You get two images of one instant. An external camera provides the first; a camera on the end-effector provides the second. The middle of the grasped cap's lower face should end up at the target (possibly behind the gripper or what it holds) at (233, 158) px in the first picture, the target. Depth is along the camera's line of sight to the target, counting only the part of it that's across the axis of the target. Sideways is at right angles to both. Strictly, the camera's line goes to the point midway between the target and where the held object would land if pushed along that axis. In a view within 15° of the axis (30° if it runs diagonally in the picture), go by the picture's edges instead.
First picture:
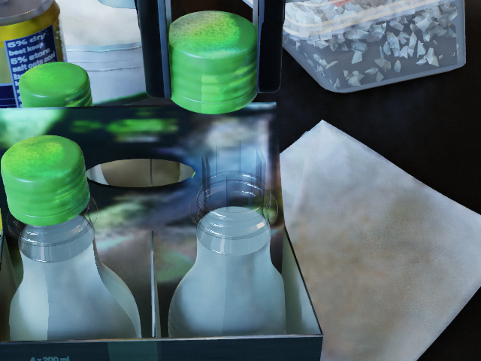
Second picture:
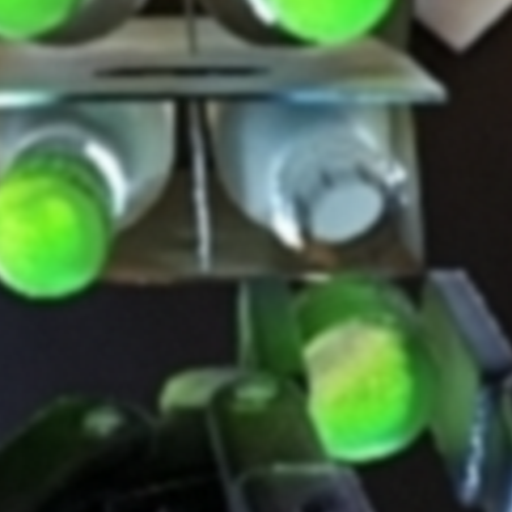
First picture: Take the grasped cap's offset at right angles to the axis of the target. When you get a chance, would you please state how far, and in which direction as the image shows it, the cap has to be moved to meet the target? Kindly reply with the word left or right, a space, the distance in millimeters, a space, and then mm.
right 6.2 mm
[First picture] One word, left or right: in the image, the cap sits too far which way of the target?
left
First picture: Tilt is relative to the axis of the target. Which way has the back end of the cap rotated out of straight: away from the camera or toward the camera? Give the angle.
Toward the camera, 3°
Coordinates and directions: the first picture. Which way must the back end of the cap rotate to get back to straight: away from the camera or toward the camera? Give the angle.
Away from the camera, 3°
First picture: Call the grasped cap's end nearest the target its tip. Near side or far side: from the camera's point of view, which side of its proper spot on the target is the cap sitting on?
Near side
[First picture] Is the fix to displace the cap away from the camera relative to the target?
Yes
